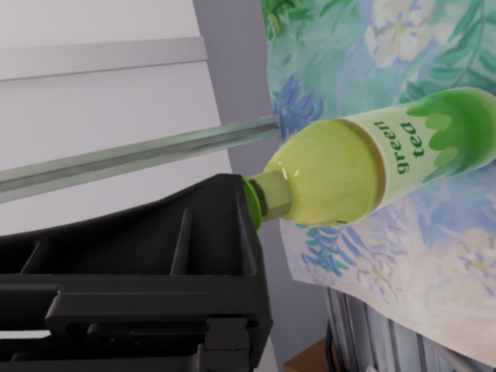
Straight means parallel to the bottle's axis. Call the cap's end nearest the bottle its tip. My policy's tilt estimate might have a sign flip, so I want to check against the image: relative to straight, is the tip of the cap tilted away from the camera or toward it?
The tip is tilted away from the camera.
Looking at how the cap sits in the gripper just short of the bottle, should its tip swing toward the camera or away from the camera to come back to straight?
Its tip should swing 4.9° toward the camera.
